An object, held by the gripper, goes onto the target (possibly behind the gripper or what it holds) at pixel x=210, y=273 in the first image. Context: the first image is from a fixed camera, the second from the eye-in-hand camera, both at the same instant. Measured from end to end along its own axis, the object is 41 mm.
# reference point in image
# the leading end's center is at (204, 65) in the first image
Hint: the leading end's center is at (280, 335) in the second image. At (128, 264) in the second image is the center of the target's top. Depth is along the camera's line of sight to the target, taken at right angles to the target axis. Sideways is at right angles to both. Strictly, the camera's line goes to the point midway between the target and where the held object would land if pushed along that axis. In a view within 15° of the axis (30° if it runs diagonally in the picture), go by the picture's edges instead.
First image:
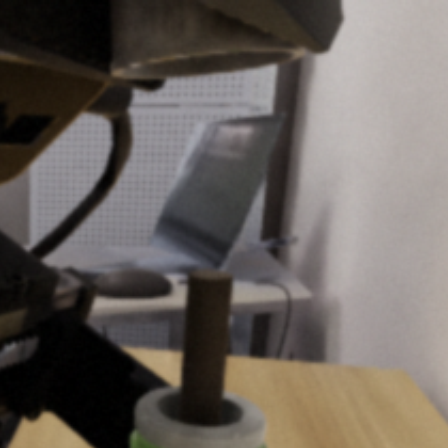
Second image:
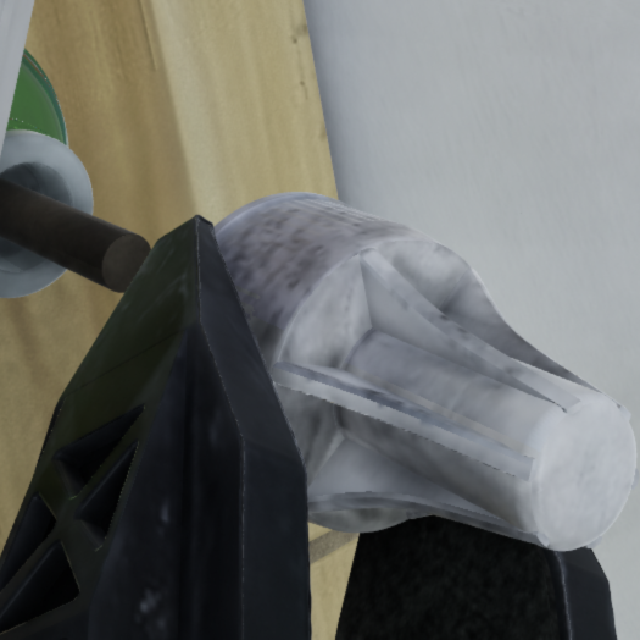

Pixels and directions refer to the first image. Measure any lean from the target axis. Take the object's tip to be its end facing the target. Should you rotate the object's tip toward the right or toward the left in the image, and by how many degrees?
Toward the left, 5°
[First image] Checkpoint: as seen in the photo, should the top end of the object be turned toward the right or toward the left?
right
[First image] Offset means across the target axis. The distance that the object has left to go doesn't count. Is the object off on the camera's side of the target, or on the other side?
the other side
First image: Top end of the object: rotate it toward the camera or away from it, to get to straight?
Toward
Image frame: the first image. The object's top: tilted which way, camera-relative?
Away from the camera.
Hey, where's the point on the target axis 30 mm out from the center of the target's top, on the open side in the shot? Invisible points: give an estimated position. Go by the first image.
(226, 75)
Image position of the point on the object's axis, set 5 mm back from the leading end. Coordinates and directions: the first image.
(203, 31)
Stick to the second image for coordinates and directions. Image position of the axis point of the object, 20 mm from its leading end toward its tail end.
(411, 395)
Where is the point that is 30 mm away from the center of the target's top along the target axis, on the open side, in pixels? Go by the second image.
(299, 343)
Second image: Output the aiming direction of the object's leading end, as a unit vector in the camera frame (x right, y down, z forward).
[-0.58, -0.10, 0.81]
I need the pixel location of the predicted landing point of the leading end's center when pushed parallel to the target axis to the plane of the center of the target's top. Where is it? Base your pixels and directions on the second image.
(99, 251)
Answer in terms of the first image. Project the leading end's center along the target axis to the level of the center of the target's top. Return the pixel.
(189, 268)
